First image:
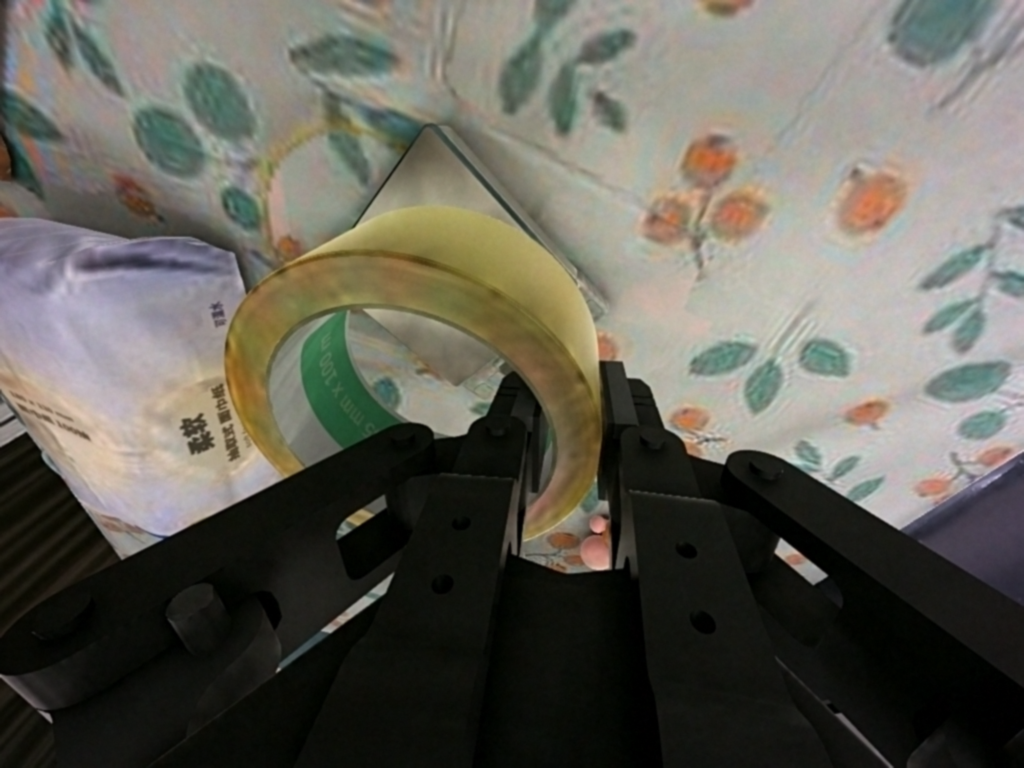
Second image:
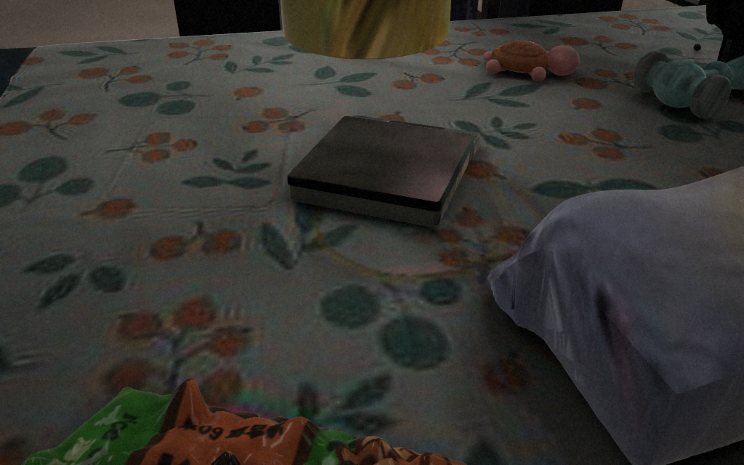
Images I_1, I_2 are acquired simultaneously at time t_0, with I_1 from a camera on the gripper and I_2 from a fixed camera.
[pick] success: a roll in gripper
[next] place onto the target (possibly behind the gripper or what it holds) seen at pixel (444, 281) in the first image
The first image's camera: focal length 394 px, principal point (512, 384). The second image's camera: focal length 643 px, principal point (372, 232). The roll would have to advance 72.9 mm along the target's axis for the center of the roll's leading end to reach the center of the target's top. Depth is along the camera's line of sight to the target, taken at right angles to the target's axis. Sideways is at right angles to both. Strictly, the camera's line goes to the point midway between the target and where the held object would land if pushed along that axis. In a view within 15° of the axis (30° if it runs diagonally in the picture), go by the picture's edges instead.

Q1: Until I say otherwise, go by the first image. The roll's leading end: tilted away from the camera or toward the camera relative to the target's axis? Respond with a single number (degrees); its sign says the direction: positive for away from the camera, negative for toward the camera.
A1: 0

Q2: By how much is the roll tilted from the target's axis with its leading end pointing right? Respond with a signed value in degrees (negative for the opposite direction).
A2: 1

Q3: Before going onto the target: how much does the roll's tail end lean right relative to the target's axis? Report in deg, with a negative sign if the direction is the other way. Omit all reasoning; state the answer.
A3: -1

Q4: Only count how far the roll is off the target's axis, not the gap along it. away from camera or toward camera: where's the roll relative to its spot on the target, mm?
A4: toward camera, 15.0 mm

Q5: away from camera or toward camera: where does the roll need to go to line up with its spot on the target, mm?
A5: away from camera, 15.0 mm

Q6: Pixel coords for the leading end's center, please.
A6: (452, 358)

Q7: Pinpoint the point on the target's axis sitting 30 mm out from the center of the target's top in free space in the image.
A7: (425, 307)

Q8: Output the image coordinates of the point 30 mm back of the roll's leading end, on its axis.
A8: (424, 411)

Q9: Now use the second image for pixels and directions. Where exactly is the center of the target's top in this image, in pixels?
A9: (386, 153)

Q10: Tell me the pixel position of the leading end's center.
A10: (366, 31)

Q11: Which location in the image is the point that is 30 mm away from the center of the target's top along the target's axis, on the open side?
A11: (386, 110)

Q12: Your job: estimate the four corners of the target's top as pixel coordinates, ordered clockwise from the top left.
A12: (343, 114), (476, 133), (440, 204), (284, 176)

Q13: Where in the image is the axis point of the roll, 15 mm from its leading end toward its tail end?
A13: (366, 6)

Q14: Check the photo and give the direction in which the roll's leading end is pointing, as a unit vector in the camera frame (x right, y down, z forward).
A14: [0.01, 0.82, 0.57]

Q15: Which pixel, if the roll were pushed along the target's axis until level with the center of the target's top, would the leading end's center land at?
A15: (367, 139)

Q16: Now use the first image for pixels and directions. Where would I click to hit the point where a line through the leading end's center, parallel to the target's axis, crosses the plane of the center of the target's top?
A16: (491, 280)

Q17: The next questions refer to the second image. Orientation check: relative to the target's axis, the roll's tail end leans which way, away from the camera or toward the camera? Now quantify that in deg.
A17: toward, 1°
